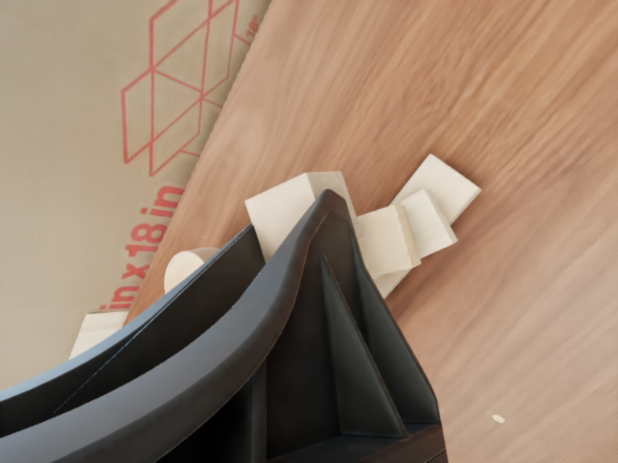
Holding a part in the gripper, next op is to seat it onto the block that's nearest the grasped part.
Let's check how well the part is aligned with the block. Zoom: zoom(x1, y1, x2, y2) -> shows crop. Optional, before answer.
zoom(220, 110, 460, 350)
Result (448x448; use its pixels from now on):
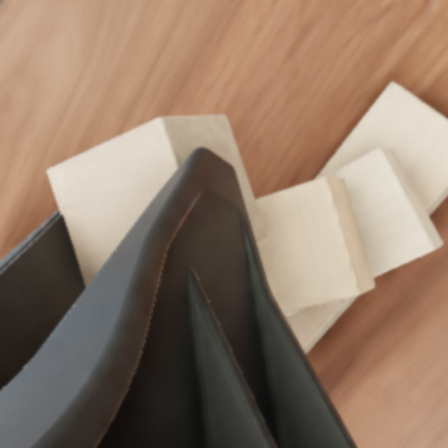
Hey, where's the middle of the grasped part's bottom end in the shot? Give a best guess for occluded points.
(191, 196)
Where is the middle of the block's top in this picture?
(287, 250)
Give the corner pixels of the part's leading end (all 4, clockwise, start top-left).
(121, 159), (227, 113), (269, 238), (160, 270)
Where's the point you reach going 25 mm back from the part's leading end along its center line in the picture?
(132, 213)
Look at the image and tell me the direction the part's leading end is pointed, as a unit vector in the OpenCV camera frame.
[0.50, -0.17, 0.85]
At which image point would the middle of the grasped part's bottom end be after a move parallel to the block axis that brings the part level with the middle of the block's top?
(230, 196)
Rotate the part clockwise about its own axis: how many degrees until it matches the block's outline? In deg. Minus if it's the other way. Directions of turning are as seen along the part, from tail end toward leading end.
0
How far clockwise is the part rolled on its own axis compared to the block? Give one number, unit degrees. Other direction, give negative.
0
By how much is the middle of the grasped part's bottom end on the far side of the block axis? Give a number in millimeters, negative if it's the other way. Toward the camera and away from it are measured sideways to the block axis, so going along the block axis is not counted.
+14.1
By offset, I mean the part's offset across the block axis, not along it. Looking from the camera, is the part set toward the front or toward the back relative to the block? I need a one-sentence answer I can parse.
It is set toward the back.
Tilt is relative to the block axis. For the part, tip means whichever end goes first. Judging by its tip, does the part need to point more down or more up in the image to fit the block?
down
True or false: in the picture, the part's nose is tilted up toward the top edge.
True
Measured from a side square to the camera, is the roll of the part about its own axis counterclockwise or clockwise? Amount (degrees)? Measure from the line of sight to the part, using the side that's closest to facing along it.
Counterclockwise, 4°
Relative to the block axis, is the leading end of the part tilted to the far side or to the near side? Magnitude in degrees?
Far side, 1°
